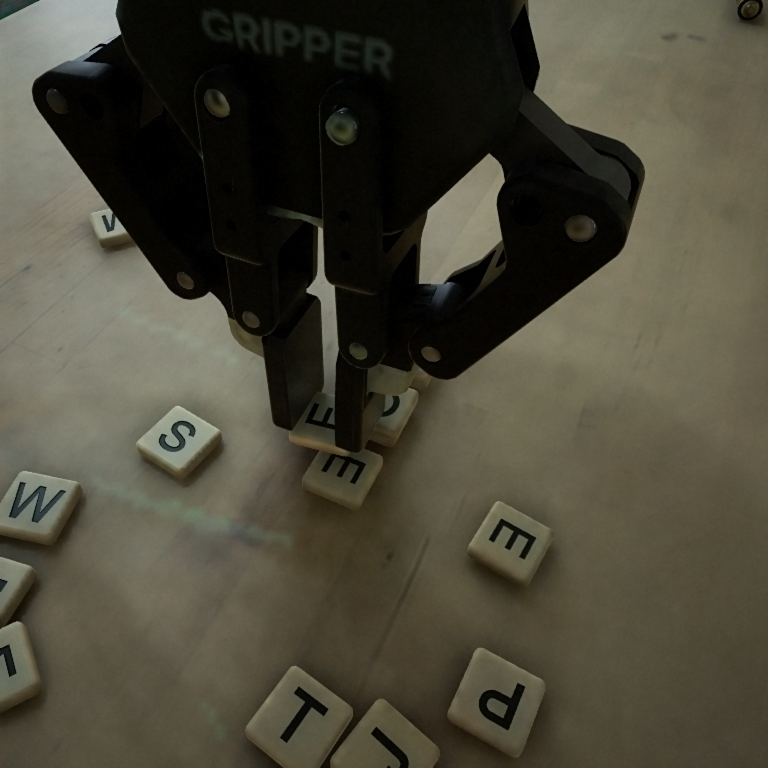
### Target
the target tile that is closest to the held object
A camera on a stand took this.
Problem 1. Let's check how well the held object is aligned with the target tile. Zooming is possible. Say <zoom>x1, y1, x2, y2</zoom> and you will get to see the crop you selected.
<zoom>220, 370, 410, 560</zoom>
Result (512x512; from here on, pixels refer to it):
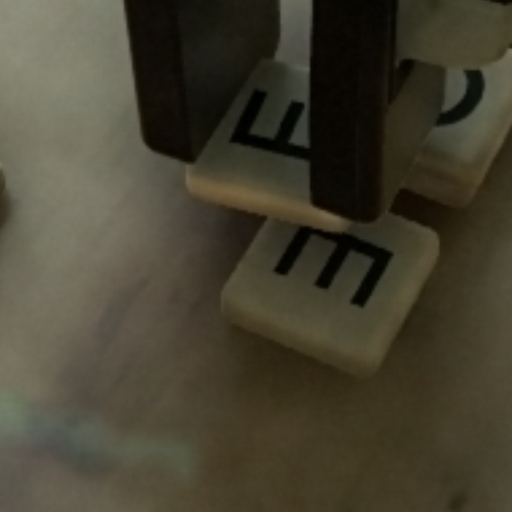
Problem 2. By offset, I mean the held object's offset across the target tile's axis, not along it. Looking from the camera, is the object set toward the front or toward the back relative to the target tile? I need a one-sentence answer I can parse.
It is set toward the back.
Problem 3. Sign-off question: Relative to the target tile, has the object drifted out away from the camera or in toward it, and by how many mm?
Out away from the camera, 11.9 mm
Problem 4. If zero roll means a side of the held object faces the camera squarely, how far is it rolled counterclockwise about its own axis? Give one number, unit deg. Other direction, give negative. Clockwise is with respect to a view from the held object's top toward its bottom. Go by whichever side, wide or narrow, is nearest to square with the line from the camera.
-22.0
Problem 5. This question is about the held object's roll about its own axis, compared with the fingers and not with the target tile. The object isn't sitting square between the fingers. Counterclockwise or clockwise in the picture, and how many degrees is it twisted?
Counterclockwise, 6.5°
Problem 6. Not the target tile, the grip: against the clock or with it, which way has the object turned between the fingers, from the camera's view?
against
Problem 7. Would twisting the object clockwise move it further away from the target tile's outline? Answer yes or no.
No
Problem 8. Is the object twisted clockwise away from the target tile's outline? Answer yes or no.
No
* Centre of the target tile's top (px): (331, 263)
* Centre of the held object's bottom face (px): (293, 152)
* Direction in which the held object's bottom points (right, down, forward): [-0.02, 0.67, 0.74]
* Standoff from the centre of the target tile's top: 4.7 mm
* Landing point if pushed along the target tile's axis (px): (293, 176)
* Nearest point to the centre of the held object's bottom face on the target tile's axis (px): (331, 239)
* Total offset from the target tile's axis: 12.6 mm
